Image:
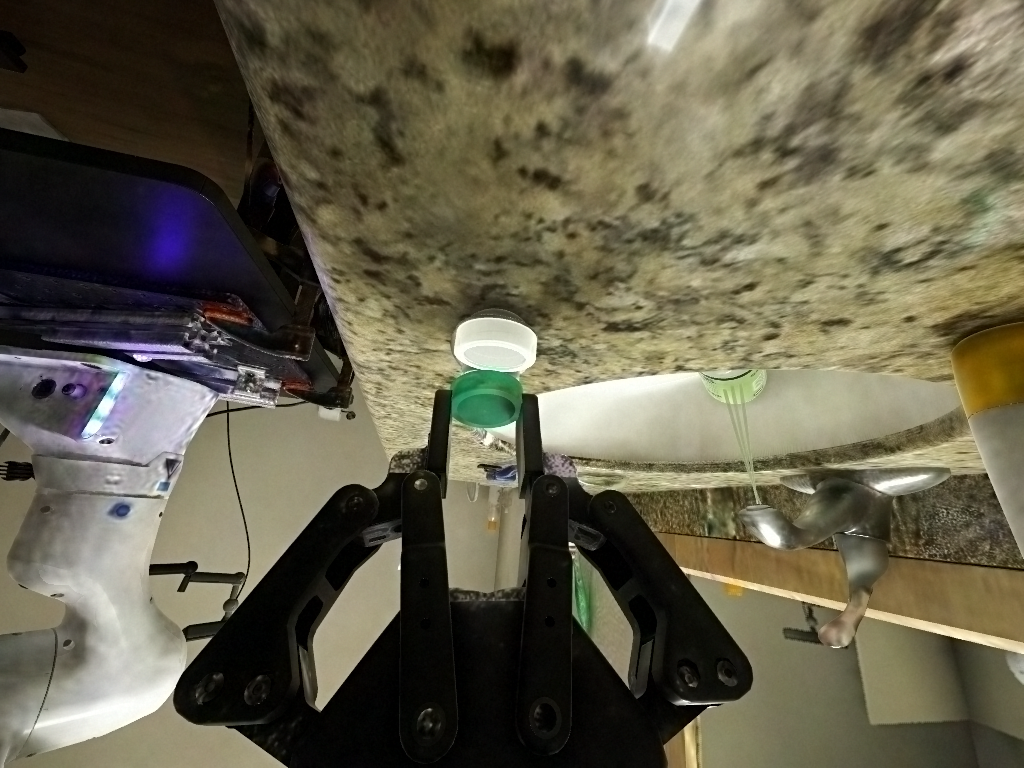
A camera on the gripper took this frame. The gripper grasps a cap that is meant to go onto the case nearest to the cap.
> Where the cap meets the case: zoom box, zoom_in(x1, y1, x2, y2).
zoom_in(390, 310, 540, 460)
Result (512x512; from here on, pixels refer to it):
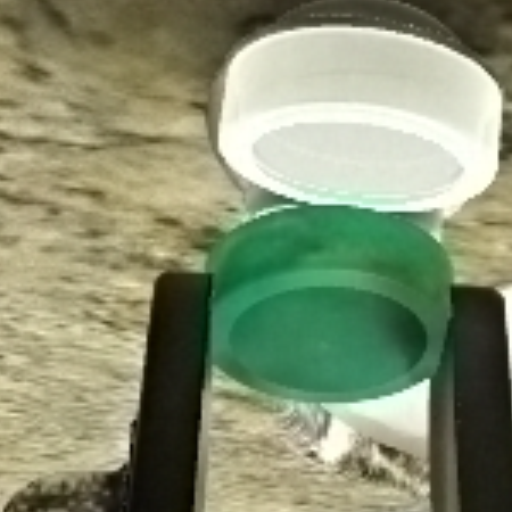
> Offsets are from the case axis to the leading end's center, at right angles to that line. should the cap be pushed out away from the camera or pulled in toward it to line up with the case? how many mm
pushed out away from the camera, 12.4 mm
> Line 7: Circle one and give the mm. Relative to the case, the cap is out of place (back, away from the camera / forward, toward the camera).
Forward, toward the camera, 12.4 mm
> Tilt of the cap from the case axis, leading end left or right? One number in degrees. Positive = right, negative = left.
-4
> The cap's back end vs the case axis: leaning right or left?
Right
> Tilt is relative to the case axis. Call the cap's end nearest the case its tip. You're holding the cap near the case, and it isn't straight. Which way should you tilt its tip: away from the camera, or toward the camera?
toward
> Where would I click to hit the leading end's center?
[329, 280]
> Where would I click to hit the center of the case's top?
[340, 236]
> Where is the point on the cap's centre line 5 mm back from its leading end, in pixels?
[329, 314]
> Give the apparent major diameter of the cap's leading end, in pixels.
251
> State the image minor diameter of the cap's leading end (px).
145
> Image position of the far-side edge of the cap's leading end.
[325, 347]
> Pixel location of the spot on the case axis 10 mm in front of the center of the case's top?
[332, 308]
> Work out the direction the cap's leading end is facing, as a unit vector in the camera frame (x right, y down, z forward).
[-0.02, -0.81, 0.59]
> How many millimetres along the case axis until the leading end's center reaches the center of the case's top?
9.9 mm
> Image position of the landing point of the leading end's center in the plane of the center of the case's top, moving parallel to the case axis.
[338, 204]
